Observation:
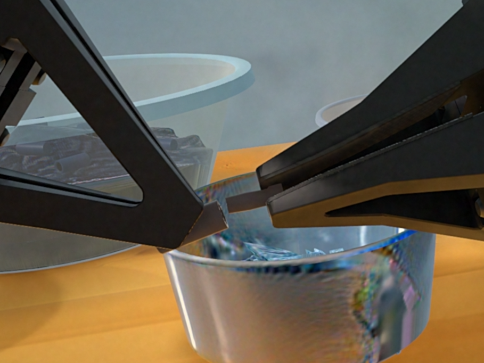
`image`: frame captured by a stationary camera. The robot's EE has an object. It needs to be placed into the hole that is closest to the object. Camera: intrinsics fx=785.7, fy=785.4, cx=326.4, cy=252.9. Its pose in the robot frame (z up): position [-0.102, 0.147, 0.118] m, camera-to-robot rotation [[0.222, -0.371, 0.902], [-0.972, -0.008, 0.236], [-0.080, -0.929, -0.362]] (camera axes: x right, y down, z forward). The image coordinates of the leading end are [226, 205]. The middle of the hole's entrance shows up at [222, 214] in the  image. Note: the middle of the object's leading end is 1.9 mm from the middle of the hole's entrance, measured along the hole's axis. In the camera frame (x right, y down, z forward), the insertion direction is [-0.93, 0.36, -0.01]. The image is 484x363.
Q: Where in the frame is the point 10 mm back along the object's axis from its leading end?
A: [262, 198]

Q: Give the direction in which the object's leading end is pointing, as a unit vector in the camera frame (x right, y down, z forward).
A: [-0.97, 0.22, -0.11]

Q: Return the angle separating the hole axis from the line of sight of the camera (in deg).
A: 85°

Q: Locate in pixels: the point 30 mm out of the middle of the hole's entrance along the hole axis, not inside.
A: [323, 175]

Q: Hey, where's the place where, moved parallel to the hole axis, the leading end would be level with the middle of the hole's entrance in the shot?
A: [220, 208]

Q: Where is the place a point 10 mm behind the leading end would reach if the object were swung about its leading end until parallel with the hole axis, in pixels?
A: [260, 193]

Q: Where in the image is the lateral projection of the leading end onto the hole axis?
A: [228, 211]

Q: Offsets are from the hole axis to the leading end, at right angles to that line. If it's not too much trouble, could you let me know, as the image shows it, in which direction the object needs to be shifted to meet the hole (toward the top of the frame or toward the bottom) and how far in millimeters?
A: Toward the bottom of the frame, 1.7 mm

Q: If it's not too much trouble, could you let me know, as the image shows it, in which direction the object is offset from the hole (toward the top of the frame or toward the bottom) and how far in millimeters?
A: Toward the top of the frame, 1.7 mm

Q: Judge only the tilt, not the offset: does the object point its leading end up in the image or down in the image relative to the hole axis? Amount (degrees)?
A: Up, 9°

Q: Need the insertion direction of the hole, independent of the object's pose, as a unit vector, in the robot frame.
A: [-0.35, 0.90, -0.25]

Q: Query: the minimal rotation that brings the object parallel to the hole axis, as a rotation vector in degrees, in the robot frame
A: [-9, -4, -2]

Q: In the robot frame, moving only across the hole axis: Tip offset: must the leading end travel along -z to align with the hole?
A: Yes

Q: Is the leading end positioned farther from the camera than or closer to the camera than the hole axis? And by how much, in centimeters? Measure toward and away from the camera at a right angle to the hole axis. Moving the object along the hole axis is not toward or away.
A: Unclear from this view: somewhere between 0.80 cm closer and 0.40 cm farther. A closer look or another angle would help.
